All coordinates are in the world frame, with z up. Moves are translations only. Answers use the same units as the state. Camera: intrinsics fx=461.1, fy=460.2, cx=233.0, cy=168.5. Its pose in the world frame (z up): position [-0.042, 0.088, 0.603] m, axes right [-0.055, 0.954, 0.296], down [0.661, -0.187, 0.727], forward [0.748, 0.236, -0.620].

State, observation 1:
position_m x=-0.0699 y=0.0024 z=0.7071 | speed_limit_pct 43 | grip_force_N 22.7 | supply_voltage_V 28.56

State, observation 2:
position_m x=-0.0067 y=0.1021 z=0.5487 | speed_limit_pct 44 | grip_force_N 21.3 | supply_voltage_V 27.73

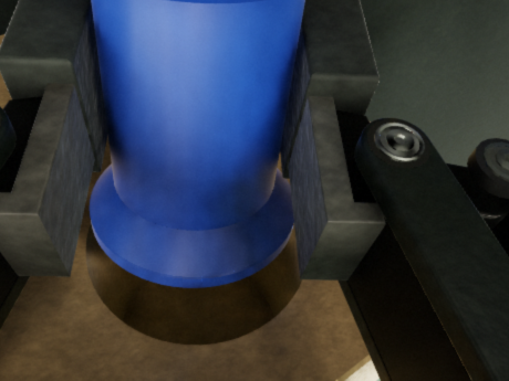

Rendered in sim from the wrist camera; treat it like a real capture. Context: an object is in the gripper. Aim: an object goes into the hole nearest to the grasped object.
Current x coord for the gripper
-0.0067 m
